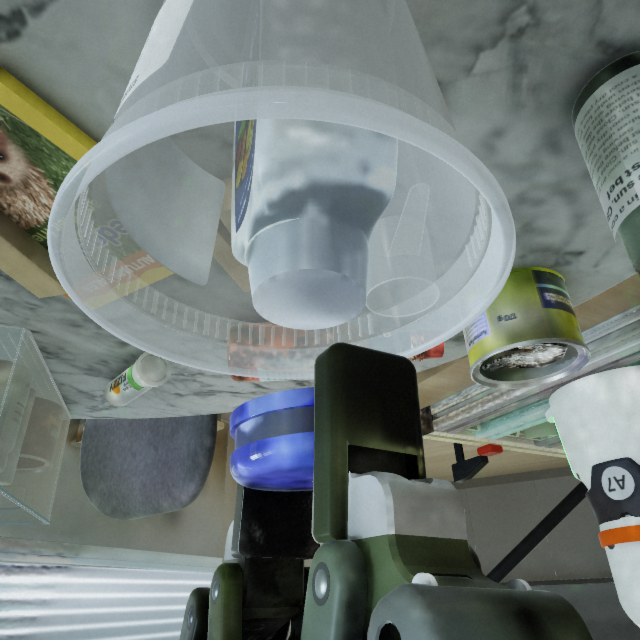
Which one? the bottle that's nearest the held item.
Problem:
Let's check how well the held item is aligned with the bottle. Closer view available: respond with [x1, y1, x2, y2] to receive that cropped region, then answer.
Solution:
[190, 210, 510, 530]
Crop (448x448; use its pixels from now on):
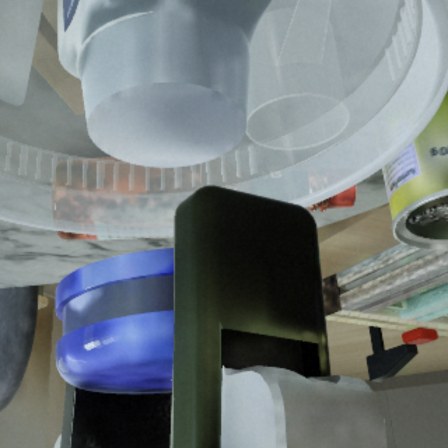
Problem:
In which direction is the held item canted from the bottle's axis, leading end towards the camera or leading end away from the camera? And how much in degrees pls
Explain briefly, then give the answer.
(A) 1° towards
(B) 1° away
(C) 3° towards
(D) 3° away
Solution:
If it were straight, the held item would be seen about 71° from end-on
It's seen about 74° from end-on
Its rear end leans 74 - 71 = 3° away from the camera, so its leading end points towards the camera
Answer: C
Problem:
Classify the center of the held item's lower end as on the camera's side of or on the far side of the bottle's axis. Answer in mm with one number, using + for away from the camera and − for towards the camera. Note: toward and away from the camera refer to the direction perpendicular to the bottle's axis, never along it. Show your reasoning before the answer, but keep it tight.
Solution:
Leading end at (173, 285), bottle at (167, 129)
Gap along the axis ≈ 30.0 mm
Pushed straight on, it lands at (169, 136)
Its miss has a component of 7.4 px away from the camera
Scale that way ≈ 2.71 px/mm
Offset = 7.4 / 2.71 = 2.7 mm
Answer: 2.7
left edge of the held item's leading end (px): (56, 294)
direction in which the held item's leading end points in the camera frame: [-0.08, -0.89, 0.45]
